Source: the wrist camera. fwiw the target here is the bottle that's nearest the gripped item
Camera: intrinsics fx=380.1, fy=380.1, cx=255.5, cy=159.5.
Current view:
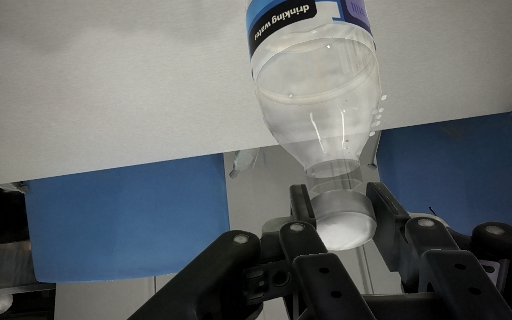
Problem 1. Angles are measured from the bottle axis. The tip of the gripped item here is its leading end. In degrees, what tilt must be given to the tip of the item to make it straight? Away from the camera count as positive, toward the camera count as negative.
-23°
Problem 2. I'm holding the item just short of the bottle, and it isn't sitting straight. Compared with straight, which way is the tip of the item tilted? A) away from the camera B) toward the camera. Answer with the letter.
A
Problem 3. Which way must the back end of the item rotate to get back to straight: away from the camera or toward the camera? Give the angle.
Away from the camera, 23°
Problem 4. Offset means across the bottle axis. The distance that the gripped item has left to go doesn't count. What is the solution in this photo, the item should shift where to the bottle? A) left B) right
B
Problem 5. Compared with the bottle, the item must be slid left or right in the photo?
Right
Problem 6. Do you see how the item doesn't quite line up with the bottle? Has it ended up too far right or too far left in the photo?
It's ended up too far left.
